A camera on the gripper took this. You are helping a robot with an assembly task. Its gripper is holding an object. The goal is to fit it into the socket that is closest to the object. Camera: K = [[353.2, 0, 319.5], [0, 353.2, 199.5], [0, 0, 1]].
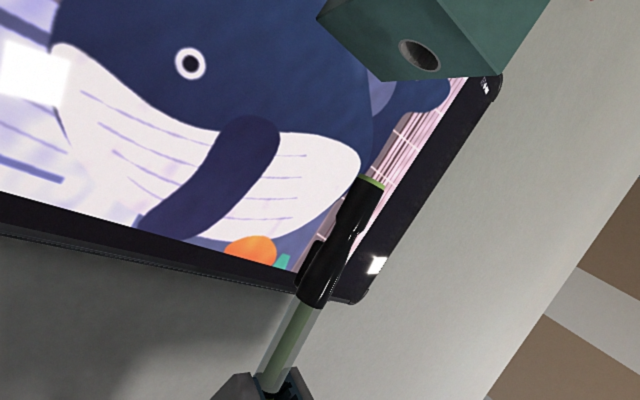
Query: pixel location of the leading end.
(372, 179)
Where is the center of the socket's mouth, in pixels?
(419, 56)
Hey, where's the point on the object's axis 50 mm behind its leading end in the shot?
(294, 328)
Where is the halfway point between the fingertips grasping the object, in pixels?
(246, 395)
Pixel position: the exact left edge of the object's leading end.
(358, 172)
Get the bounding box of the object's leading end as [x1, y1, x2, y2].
[358, 172, 386, 187]
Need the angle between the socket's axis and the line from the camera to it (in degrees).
65 deg
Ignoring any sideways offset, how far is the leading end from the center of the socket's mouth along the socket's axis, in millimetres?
34.6 mm
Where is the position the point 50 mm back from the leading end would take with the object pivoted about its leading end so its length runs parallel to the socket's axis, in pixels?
(278, 319)
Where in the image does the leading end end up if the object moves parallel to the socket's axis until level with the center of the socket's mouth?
(438, 80)
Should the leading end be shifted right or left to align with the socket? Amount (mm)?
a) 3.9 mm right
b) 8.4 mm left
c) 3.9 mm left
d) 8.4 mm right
b
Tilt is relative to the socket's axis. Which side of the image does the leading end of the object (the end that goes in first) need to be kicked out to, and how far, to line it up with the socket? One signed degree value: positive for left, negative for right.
-6°
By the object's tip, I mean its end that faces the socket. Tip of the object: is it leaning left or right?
Left.
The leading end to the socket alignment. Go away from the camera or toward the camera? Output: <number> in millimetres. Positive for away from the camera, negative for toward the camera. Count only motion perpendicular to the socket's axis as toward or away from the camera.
-6.3
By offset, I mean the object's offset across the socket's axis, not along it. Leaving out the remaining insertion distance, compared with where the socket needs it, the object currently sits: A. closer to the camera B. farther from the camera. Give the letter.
B
